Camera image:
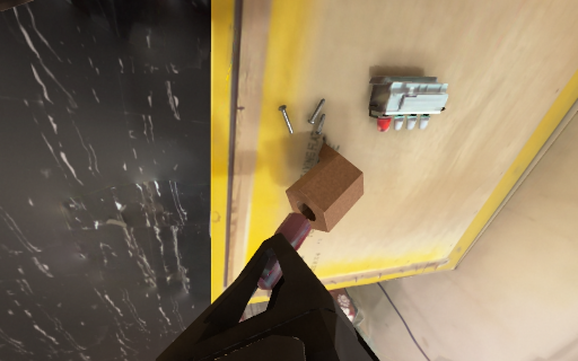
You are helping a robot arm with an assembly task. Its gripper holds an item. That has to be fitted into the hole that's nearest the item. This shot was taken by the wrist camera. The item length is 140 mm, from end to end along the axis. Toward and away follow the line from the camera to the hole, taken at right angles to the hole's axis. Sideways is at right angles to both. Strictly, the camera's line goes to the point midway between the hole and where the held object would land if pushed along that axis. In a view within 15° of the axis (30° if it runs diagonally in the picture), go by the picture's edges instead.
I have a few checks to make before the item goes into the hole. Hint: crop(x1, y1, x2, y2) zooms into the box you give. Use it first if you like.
crop(190, 150, 330, 290)
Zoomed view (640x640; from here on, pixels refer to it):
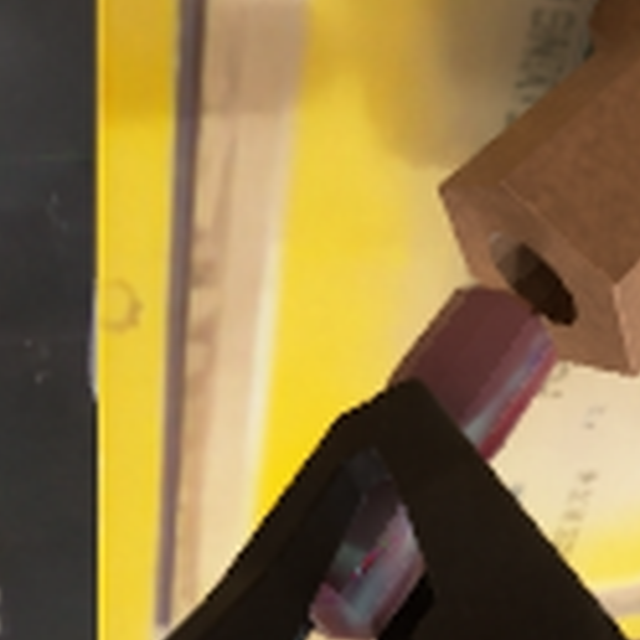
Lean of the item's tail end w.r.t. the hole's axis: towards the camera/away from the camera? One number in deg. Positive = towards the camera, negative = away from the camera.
10
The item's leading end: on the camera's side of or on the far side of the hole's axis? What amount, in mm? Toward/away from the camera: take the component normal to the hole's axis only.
Unclear from this view: somewhere between 14.0 mm to the camera's side and 3.0 mm to the camera's side. I'd look again from closer, or from another side.
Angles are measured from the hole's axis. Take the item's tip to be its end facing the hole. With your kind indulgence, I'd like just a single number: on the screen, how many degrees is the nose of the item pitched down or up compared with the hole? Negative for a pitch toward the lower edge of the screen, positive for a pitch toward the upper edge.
+9°
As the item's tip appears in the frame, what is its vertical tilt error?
Tip tilted up
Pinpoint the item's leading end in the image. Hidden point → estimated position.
(514, 313)
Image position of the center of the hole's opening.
(531, 279)
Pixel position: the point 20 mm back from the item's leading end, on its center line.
(450, 405)
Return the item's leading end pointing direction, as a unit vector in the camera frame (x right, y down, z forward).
[0.54, -0.61, 0.57]
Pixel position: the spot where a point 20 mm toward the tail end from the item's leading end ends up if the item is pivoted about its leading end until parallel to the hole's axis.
(430, 396)
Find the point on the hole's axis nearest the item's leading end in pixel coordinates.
(495, 314)
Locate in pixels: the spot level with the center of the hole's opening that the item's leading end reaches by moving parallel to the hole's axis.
(551, 277)
